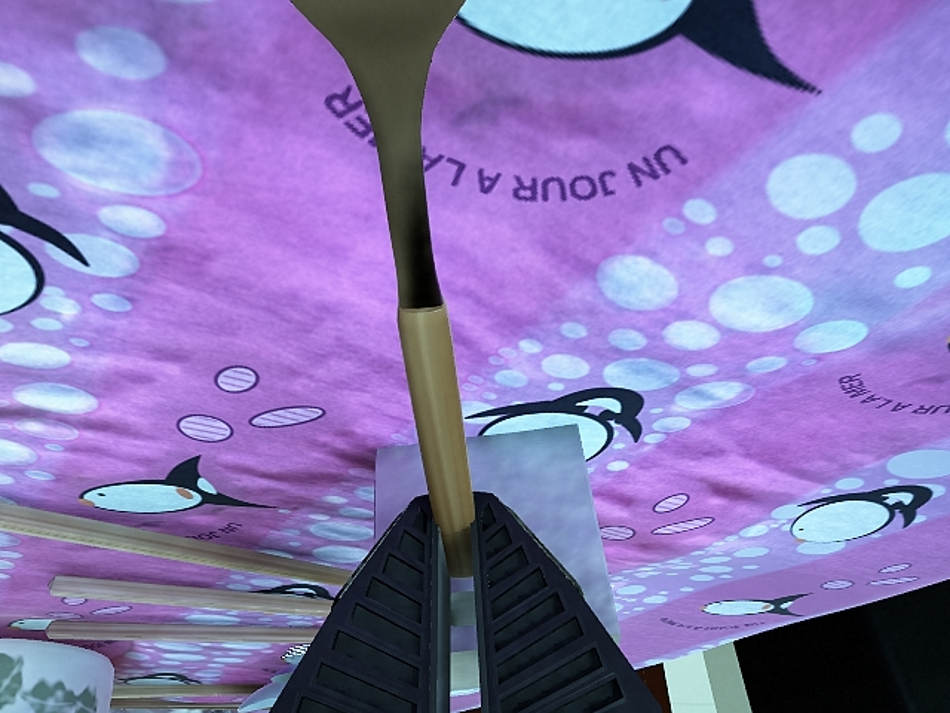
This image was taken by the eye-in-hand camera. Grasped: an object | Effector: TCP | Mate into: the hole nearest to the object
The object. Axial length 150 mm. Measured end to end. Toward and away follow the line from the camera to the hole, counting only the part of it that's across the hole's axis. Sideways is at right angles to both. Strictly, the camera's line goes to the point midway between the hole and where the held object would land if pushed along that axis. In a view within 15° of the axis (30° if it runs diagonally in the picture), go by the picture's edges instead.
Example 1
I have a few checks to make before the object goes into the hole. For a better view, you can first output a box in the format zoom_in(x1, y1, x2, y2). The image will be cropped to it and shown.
zoom_in(390, 510, 540, 660)
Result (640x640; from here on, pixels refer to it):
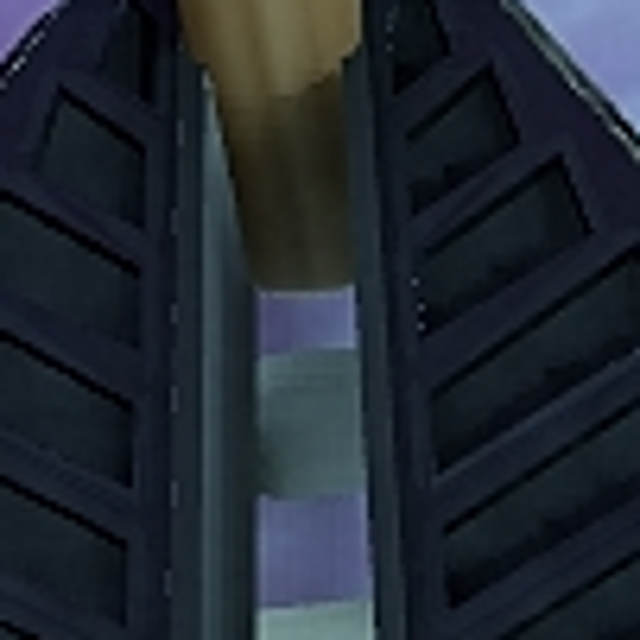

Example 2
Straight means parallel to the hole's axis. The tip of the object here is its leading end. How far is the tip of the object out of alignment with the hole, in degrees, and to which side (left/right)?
6 degrees, left

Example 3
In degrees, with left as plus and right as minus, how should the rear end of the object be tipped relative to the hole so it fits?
+6°

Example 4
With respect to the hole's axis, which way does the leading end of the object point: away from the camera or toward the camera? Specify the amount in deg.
1° toward
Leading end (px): (311, 259)
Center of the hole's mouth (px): (312, 422)
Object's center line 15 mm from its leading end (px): (290, 125)
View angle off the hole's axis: 17°
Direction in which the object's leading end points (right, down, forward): [0.05, 0.65, 0.76]
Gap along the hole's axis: 25.6 mm
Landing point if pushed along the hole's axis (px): (379, 410)
